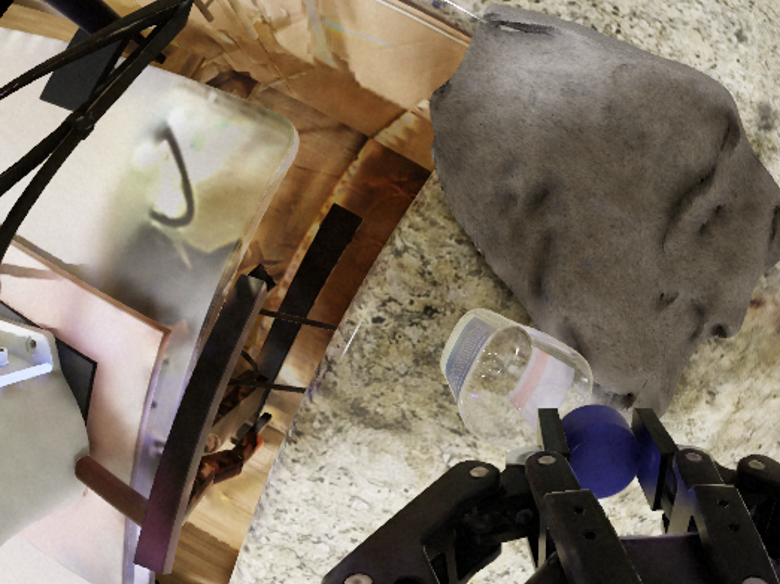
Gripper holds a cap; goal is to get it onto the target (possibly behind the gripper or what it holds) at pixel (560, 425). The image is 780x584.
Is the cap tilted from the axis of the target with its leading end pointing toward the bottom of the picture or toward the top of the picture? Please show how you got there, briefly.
Leading end at (591, 441)
20 mm back along its center line: (601, 467)
If it were straight, that would be at (613, 461)
The difference has a component of 5.0 px toward the bottom of the picture
At about 2.64 px/mm, that's 5.0 / 2.64 = 1.9 mm
Its tail end leans asin(1.9 / 20) = 5° that way, so its leading end points toward the top of the picture
Answer: Up

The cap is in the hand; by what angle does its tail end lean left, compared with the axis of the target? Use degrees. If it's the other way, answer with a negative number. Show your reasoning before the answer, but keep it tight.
Leading end at (591, 441)
20 mm back along its center line: (601, 467)
If it were straight, that would be at (613, 461)
The difference has a component of 11.3 px left
At about 2.64 px/mm, that's 11.3 / 2.64 = 4.3 mm
Its tail end leans asin(4.3 / 20) = 12° that way, so its leading end points right
Answer: 12

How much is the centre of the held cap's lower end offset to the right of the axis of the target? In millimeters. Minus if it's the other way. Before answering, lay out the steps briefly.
Leading end at (591, 441), target at (560, 425)
Gap along the axis ≈ 13.9 mm
Pushed straight on, it lands at (578, 429)
Its miss has a component of 18.0 px right
Scale that way ≈ 2.31 px/mm
Offset = 18.0 / 2.31 = 7.8 mm
Answer: 7.8

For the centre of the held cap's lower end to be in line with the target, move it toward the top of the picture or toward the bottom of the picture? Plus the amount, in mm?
Up, 2.8 mm

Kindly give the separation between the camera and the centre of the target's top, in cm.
18.2 cm

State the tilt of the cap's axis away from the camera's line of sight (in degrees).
29°
